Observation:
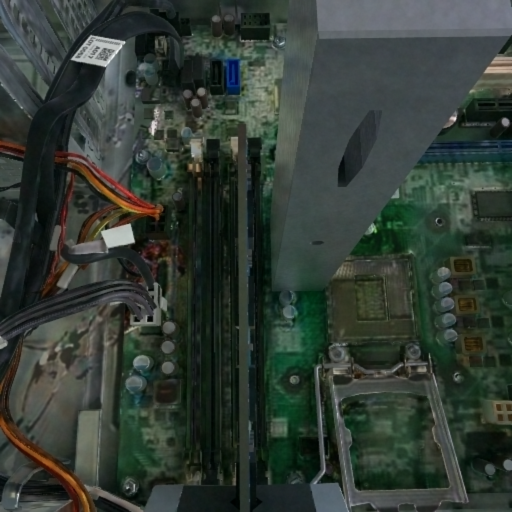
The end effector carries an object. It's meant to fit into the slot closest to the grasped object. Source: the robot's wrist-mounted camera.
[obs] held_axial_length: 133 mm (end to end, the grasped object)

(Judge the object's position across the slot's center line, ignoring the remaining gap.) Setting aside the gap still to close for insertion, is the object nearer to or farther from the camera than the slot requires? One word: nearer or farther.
nearer
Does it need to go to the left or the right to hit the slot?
right
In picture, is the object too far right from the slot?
No
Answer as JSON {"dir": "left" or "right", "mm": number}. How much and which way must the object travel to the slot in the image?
{"dir": "right", "mm": 21.1}
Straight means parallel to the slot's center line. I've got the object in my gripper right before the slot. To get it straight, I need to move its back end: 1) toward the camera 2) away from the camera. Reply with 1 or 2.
1
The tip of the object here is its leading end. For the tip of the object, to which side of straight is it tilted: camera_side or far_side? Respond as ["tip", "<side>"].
["tip", "camera_side"]
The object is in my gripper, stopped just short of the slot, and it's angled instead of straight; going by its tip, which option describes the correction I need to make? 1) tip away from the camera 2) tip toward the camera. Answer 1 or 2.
1
